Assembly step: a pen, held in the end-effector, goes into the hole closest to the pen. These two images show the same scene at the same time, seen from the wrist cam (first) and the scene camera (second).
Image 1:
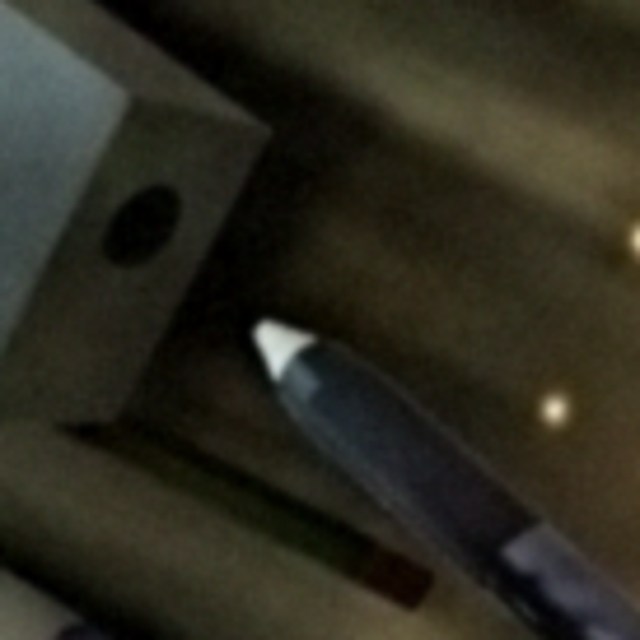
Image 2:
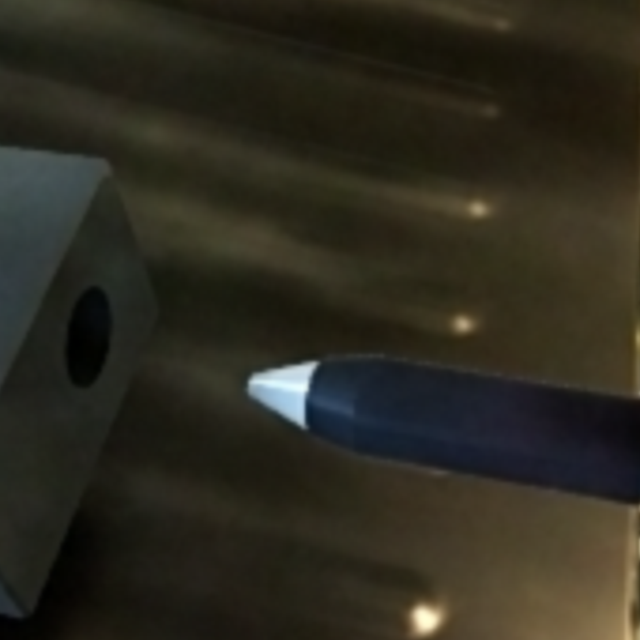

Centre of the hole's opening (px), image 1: (143, 226)
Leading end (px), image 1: (261, 328)
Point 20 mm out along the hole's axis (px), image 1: (258, 315)
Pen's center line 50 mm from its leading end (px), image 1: (555, 593)
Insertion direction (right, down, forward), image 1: [-0.77, -0.57, 0.29]
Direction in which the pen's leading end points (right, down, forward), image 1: [-0.72, -0.61, 0.33]
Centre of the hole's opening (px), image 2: (89, 338)
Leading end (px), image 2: (251, 384)
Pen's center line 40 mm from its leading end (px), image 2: (611, 447)
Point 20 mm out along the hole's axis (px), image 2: (251, 363)
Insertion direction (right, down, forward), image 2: [-0.95, -0.16, 0.25]
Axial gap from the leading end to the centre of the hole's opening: 20 mm
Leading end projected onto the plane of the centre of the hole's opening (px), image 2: (88, 358)
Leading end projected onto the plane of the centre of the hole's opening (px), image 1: (146, 239)
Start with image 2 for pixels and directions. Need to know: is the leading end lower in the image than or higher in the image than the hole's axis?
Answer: Lower
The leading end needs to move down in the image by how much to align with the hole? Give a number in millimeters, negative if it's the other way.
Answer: -2
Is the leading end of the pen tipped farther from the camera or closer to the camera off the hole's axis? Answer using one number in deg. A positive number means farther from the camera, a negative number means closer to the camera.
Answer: 4
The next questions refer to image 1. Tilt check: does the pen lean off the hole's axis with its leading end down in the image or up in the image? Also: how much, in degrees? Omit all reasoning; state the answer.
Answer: Up, 4°
